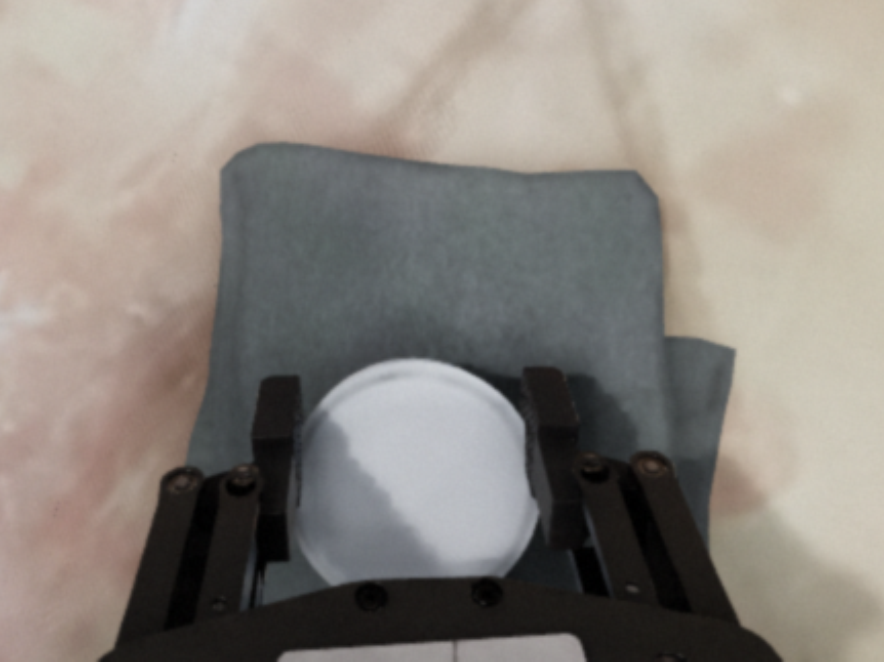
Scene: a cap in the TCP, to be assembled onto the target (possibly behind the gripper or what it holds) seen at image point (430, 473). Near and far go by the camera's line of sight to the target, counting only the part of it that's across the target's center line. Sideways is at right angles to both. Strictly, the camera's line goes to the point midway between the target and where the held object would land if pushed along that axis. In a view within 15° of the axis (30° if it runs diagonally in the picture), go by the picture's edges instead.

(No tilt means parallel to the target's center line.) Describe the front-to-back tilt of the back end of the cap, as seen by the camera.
Leaning toward the camera
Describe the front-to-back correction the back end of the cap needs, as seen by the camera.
Leaning away from the camera
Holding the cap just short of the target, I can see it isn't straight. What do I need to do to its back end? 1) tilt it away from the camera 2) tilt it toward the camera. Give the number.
1
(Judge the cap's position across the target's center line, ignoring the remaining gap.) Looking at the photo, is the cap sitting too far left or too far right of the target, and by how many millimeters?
Too far left, 3.6 mm
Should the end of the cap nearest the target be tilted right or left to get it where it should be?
right
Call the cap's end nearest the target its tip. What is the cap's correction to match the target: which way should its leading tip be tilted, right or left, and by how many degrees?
Right, 12 degrees
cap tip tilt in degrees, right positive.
-12
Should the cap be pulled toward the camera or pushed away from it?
pushed
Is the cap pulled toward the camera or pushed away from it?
pulled
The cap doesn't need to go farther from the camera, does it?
Yes, it does.
